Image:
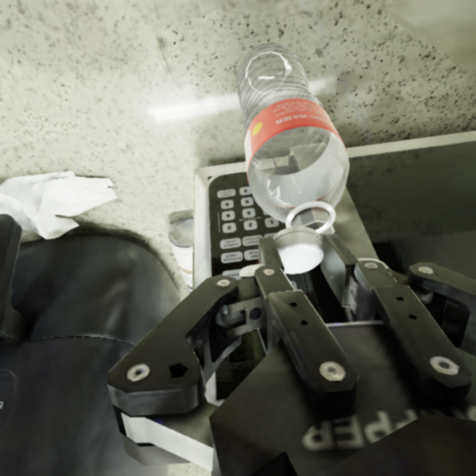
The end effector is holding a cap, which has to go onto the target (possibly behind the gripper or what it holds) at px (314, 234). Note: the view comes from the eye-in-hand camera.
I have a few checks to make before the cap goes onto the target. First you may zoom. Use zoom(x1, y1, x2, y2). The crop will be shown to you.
zoom(230, 160, 380, 310)
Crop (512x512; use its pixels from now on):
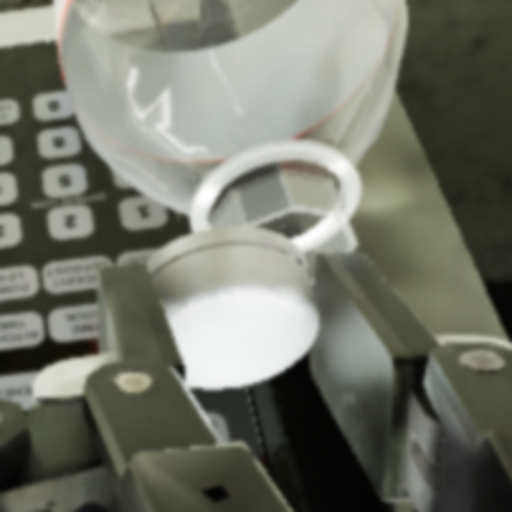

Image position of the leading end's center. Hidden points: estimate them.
(219, 282)

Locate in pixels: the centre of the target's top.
(287, 253)

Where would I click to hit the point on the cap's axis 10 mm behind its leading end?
(230, 333)

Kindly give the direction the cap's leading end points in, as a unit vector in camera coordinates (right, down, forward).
[-0.06, -0.77, 0.64]

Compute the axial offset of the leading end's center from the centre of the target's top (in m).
0.0047 m

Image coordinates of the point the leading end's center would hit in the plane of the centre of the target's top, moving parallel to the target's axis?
(213, 260)

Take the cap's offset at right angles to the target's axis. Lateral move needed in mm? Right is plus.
11.6 mm

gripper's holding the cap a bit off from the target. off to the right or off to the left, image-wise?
to the left

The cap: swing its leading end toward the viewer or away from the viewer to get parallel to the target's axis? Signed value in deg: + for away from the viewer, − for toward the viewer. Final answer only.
-0.8
